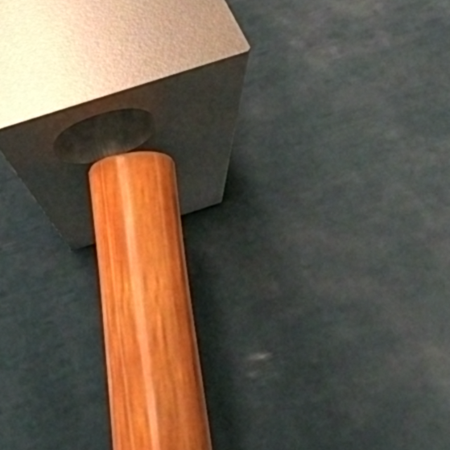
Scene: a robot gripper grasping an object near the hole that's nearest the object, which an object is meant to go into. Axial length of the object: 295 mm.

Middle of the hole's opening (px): [105, 137]
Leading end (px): [131, 164]
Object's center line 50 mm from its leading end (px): [149, 315]
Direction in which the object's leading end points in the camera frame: [-0.12, -0.94, 0.33]
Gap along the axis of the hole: 7 mm
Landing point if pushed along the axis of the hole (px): [125, 148]
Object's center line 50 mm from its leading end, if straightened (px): [180, 306]
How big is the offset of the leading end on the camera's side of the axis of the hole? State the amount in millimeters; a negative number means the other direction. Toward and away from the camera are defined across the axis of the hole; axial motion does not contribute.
-10
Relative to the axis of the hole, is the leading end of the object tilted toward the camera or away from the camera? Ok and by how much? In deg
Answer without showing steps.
Toward, 3 deg
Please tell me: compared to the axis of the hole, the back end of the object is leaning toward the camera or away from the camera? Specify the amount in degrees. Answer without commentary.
Away, 3 deg
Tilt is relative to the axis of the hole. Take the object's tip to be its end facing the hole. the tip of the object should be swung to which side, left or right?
left
